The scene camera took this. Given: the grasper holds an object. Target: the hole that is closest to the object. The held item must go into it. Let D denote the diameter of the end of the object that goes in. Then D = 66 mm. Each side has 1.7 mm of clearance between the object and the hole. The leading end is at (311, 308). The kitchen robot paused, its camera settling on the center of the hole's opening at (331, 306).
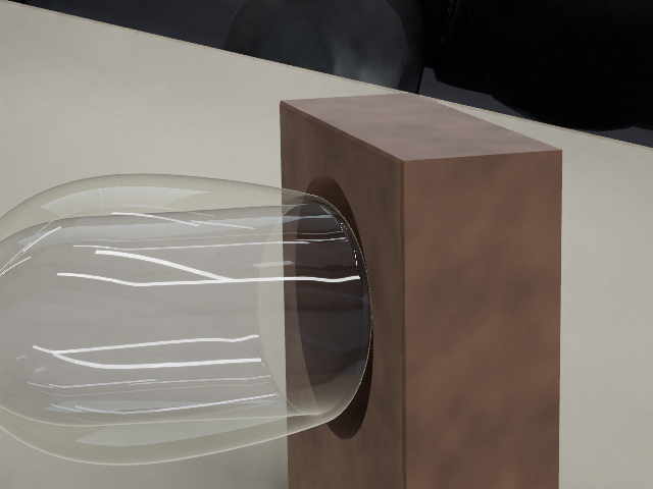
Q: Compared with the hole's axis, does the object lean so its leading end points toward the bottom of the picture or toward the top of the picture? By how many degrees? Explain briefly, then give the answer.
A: Leading end at (311, 308)
50 mm back along its center line: (132, 319)
If it were straight, that would be at (116, 326)
The difference has a component of 6.0 px toward the top of the picture
At about 4.13 px/mm, that's 6.0 / 4.13 = 1.5 mm
Its back end leans asin(1.5 / 50) = 2° that way, so its leading end points toward the bottom of the picture
Answer: 2 deg down

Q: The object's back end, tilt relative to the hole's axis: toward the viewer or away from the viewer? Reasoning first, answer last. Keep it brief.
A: If it were straight, the object would be seen about 75° from end-on
It's seen about 59° from end-on
Its back end leans 75 - 59 = 16° toward the viewer, so its leading end points away from the viewer
Answer: Toward

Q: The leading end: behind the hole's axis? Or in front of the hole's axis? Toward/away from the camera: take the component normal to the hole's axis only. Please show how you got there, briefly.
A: Leading end at (311, 308), hole at (331, 306)
Gap along the axis ≈ 8.5 mm
Pushed straight in, it lands at (344, 305)
Its miss has a component of 12.5 px toward the viewer
Scale that way ≈ 1.09 px/mm
Offset = 12.5 / 1.09 = 11.5 mm
Answer: In front

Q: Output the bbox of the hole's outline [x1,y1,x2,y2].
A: [295, 174, 373, 439]

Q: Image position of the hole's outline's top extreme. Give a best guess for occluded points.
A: (319, 174)

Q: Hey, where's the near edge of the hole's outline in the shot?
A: (371, 303)

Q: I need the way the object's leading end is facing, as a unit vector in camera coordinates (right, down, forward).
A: [0.85, -0.03, 0.52]

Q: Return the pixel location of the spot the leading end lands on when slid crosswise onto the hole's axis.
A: (300, 309)
